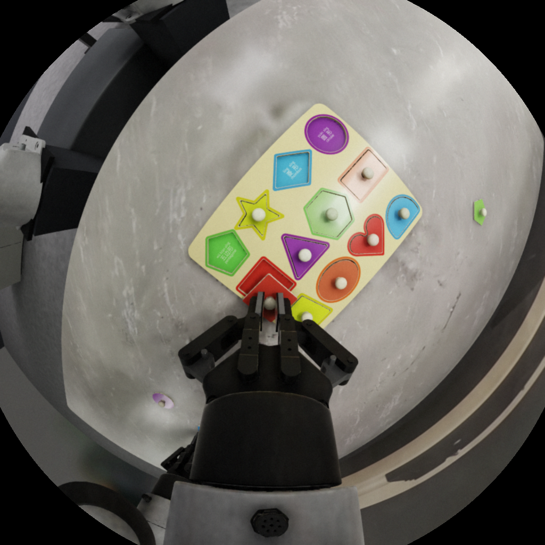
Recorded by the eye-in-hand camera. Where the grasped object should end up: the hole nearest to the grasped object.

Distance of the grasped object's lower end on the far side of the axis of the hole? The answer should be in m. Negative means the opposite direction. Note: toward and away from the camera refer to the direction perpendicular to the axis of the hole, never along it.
0.0115

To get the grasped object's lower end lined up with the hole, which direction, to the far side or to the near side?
Near side

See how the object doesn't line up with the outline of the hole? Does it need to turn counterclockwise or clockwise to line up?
counterclockwise

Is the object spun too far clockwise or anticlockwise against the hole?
clockwise

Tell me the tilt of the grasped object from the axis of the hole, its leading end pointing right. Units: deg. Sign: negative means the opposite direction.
1

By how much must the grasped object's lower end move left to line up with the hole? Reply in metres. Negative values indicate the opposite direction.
0.0044

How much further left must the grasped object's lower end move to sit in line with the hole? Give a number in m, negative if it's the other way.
0.0044

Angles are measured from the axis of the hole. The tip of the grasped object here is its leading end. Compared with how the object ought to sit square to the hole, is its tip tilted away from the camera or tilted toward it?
Toward it

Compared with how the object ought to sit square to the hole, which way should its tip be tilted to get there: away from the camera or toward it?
Away from the camera
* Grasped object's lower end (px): (269,298)
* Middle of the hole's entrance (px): (266,286)
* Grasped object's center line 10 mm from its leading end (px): (269,303)
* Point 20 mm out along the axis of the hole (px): (265,293)

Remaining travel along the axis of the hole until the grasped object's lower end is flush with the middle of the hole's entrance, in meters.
Unclear at this size: roughly 0.0000 to 0.0150 m. A closer look would settle it.
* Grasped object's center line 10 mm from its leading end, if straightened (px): (269,302)
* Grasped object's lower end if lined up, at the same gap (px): (265,288)
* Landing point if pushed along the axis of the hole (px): (269,296)
